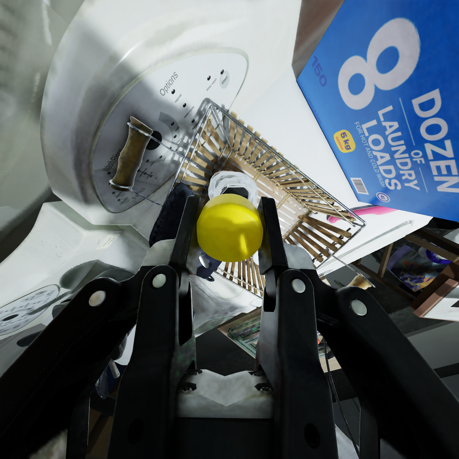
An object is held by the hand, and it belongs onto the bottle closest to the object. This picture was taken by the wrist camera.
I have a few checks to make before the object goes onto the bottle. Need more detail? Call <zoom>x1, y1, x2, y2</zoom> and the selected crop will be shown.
<zoom>170, 160, 280, 270</zoom>
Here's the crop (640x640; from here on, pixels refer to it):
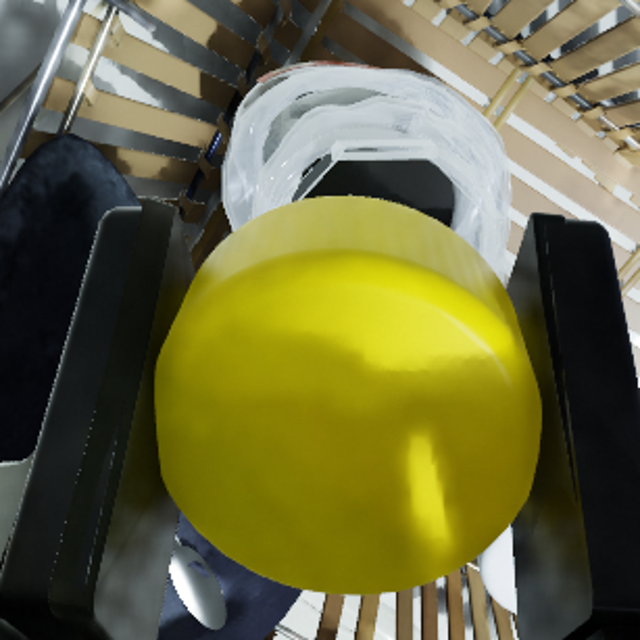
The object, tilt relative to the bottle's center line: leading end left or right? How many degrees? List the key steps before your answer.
Leading end at (349, 366)
10 mm back along its center line: (347, 416)
If it were straight, that would be at (345, 403)
The difference has a component of 1.7 px right
At about 10.86 px/mm, that's 1.7 / 10.86 = 0.2 mm
Its tail end leans asin(0.2 / 10) = 1° that way, so its leading end points left
=> 1° left
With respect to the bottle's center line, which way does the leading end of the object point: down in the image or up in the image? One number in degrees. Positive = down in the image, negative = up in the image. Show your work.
Leading end at (349, 366)
10 mm back along its center line: (347, 416)
If it were straight, that would be at (345, 403)
The difference has a component of 13.7 px down in the image
At about 10.01 px/mm, that's 13.7 / 10.01 = 1.4 mm
Its tail end leans asin(1.4 / 10) = 8° that way, so its leading end points up in the image
=> -8
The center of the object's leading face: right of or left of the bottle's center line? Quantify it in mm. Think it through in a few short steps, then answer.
Leading end at (349, 366), bottle at (385, 272)
Gap along the axis ≈ 15.7 mm
Pushed straight on, it lands at (354, 323)
Its miss has a component of 29.9 px left
Scale that way ≈ 8.29 px/mm
Offset = 29.9 / 8.29 = 3.6 mm
=> 3.6 mm left
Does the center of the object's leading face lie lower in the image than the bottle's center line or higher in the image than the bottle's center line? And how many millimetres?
6.3 mm lower
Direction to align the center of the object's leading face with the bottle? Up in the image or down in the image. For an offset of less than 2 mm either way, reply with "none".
up
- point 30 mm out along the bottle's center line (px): (386, 353)
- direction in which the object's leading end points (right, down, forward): [0.03, -0.51, 0.86]
